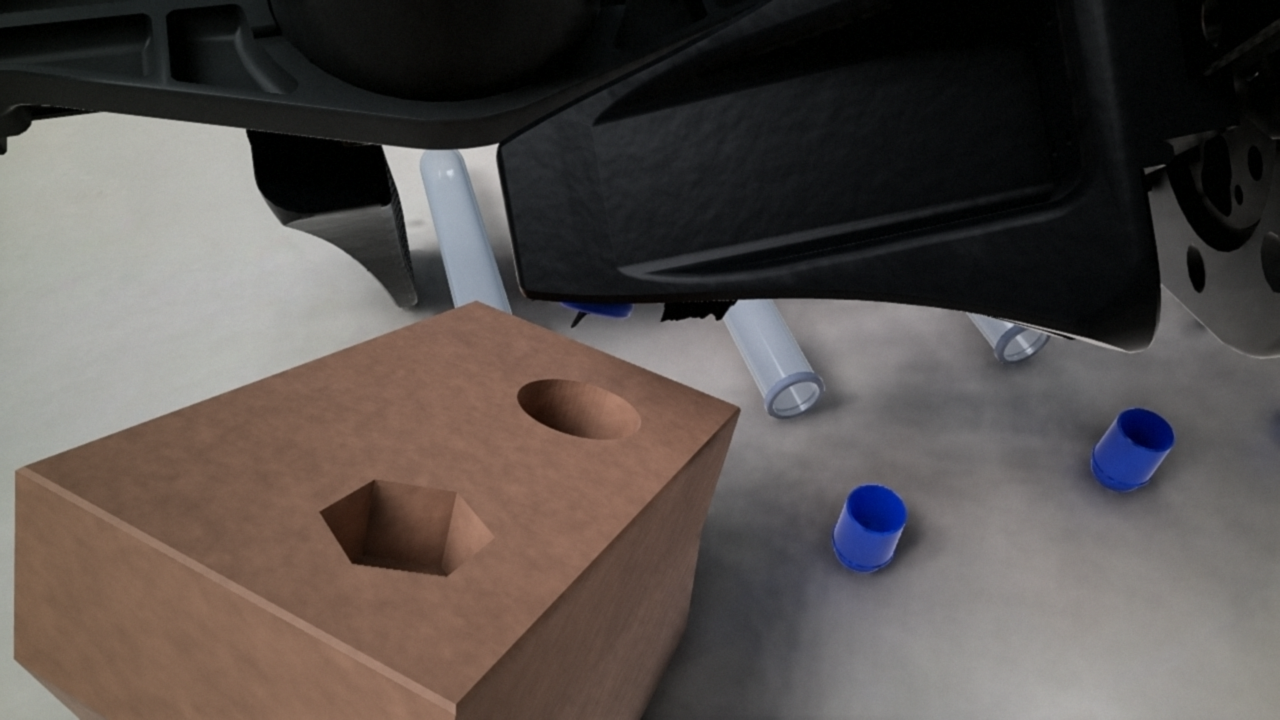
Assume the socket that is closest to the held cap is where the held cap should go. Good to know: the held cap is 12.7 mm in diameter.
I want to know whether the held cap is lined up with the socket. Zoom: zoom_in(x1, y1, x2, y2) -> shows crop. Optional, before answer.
zoom_in(500, 250, 730, 480)
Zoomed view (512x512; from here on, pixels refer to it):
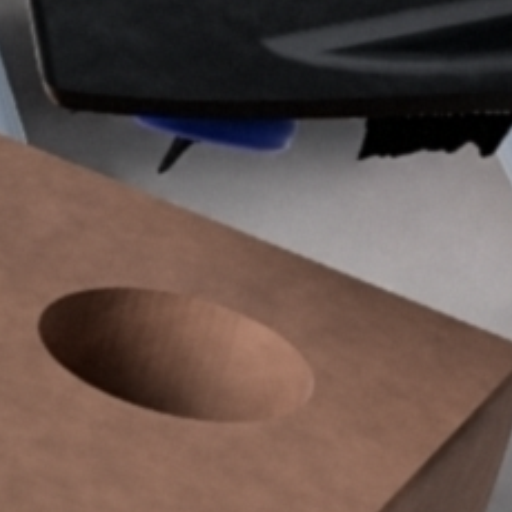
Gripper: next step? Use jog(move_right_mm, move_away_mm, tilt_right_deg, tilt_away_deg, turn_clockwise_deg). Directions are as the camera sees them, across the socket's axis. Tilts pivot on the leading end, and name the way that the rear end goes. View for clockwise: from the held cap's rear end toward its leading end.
jog(1.4, -7.0, 2, -14, 0)
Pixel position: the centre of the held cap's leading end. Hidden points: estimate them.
x=208, y=137
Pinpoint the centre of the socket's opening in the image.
x=177, y=351
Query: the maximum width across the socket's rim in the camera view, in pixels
282 px
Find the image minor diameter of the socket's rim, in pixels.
119 px
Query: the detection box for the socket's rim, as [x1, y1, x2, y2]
[38, 287, 313, 422]
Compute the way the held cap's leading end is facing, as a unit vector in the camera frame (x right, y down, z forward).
[-0.21, 0.97, 0.12]
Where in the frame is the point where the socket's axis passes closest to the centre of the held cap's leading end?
x=221, y=179
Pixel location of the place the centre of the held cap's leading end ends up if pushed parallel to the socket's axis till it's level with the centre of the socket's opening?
x=166, y=302
